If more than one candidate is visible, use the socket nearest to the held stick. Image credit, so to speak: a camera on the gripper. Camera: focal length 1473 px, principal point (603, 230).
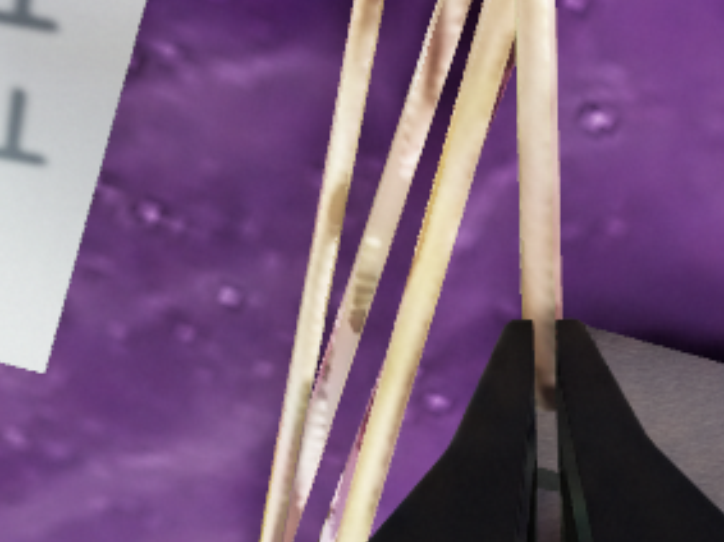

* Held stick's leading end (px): (543, 403)

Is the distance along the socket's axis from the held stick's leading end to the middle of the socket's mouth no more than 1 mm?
No
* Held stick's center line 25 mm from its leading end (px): (540, 241)
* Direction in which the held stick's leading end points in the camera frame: [-0.01, 0.82, 0.57]
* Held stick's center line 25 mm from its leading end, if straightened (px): (580, 233)
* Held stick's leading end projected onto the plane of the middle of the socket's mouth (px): (528, 475)

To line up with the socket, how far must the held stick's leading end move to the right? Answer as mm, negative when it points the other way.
+2.2

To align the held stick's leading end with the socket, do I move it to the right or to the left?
Right

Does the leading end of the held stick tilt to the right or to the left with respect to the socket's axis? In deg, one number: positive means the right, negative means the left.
+10

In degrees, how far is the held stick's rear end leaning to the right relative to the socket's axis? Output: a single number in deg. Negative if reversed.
-10
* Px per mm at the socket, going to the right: 7.7
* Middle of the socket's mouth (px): (544, 478)

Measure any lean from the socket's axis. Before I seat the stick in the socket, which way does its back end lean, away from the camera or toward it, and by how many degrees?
Toward the camera, by 7 degrees.
